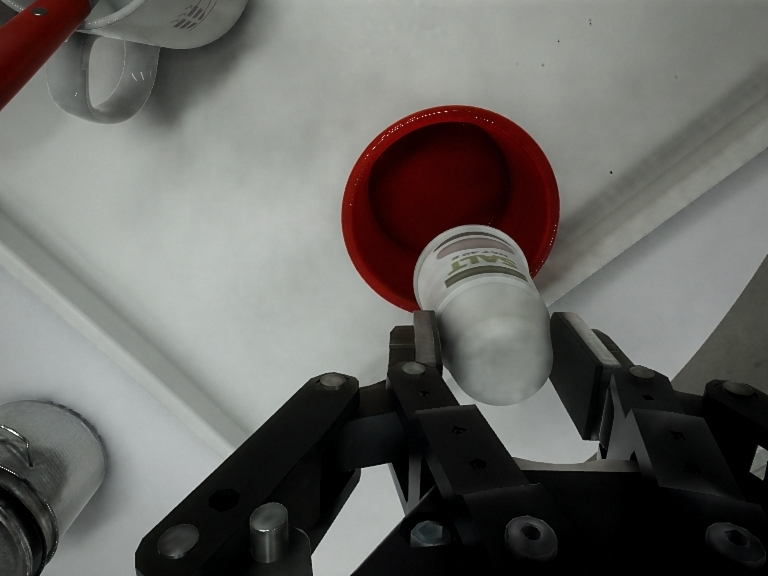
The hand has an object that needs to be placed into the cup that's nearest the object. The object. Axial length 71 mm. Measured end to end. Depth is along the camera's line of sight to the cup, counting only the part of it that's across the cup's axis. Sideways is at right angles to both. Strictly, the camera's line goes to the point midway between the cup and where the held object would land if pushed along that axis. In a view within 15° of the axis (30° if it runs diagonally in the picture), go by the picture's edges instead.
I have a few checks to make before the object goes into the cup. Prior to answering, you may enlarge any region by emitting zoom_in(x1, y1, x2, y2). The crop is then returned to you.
zoom_in(250, 60, 720, 530)
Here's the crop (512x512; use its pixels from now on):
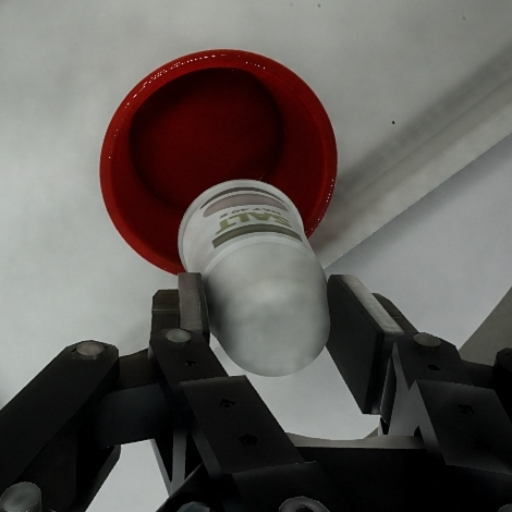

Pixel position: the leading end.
(240, 239)

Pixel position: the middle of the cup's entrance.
(217, 173)

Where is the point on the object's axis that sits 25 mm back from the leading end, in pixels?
(250, 266)

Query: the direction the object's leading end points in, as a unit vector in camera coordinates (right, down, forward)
[0.02, -0.36, 0.93]

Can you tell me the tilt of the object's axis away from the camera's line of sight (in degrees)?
22

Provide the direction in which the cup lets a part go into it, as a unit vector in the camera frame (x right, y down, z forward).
[0.03, -0.35, 0.94]

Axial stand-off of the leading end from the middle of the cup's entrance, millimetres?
Unclear when looking along the axis: probably 8 to 32 mm. A side view would settle it.

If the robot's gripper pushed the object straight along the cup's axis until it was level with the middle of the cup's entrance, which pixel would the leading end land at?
(233, 222)

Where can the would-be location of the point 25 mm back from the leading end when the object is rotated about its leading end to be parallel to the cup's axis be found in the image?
(249, 265)

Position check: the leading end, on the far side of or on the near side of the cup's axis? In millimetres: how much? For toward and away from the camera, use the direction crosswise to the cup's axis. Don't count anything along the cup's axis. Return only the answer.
21.3 mm to the far side

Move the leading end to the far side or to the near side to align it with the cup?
Near side
